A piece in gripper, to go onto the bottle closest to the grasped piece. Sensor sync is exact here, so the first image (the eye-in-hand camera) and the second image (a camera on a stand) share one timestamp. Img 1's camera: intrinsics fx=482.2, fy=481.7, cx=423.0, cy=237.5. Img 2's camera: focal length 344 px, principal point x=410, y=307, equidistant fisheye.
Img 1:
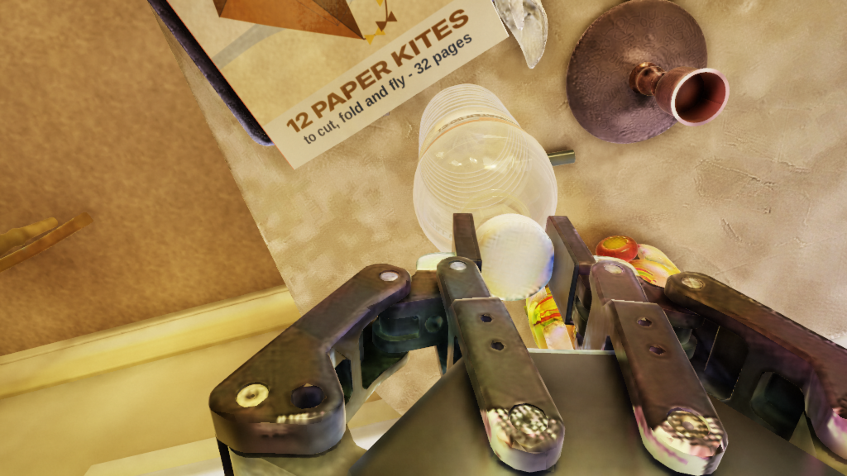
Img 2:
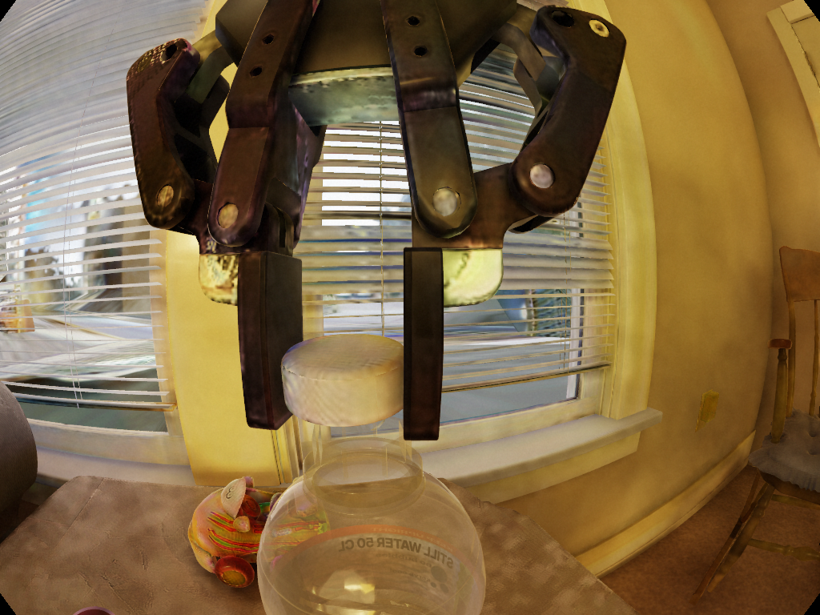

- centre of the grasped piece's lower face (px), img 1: x=508, y=253
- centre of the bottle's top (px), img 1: x=497, y=240
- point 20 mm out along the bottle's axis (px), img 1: x=505, y=266
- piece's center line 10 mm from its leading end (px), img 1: x=513, y=262
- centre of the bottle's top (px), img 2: x=361, y=429
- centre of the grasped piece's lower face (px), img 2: x=347, y=394
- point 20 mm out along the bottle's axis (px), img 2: x=357, y=345
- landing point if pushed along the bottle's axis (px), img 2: x=349, y=427
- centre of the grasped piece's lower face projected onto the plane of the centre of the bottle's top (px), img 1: x=505, y=242

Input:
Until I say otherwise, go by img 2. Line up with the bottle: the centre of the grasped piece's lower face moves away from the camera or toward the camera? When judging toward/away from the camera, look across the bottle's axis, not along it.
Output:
toward

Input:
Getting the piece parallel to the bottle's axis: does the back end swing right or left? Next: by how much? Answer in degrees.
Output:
2° right

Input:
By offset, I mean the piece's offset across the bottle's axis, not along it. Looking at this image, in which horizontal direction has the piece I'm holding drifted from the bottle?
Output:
To the left.

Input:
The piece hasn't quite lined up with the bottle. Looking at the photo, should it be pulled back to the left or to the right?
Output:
It should be pulled back to the right.

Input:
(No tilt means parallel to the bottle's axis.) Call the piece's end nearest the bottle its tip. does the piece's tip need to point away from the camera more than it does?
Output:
no

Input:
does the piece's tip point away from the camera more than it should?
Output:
yes

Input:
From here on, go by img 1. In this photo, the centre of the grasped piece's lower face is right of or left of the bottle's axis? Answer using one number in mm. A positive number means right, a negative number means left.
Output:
2

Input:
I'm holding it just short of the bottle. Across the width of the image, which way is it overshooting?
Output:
To the right.
